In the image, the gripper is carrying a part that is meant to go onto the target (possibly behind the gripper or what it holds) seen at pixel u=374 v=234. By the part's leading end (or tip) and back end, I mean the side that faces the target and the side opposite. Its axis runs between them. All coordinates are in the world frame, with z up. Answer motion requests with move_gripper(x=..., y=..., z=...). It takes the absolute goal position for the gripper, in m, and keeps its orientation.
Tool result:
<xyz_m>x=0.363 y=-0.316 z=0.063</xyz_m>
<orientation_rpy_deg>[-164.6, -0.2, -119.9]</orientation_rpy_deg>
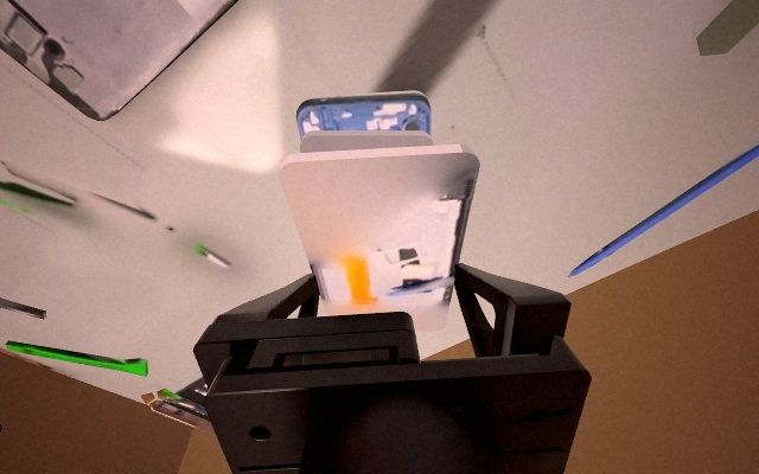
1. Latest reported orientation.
[-164.6, -0.2, -119.9]
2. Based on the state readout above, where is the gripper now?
x=0.363 y=-0.316 z=0.063
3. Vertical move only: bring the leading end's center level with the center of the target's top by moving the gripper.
move_gripper(x=0.363, y=-0.316, z=0.021)
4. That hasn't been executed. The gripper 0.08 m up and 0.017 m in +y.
move_gripper(x=0.363, y=-0.299, z=0.143)
